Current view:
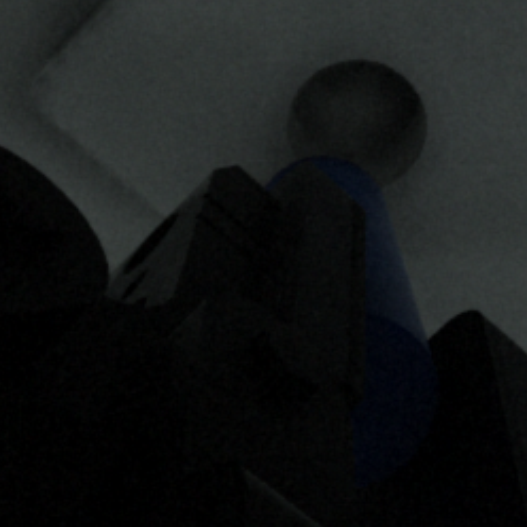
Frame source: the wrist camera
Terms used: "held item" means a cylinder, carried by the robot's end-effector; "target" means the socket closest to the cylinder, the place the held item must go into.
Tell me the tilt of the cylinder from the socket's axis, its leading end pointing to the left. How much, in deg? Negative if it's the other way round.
4
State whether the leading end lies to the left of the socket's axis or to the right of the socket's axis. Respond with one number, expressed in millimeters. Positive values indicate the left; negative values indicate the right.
4.4
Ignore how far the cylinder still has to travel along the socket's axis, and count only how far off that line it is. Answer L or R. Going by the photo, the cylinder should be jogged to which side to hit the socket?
R
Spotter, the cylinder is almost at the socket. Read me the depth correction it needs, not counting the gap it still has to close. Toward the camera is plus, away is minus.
+10.0 mm
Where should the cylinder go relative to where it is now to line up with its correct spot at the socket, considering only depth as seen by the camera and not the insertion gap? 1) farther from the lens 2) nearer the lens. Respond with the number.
2
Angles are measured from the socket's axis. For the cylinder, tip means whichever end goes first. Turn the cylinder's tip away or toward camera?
toward
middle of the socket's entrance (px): (357, 127)
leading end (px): (321, 218)
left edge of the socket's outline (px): (287, 127)
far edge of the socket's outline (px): (357, 192)
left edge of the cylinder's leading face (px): (254, 221)
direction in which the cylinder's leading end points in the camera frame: [-0.13, -0.19, 0.97]
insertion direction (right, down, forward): [-0.06, -0.27, 0.96]
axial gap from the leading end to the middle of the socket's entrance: 4.6 mm
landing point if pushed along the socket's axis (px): (321, 204)
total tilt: 6°
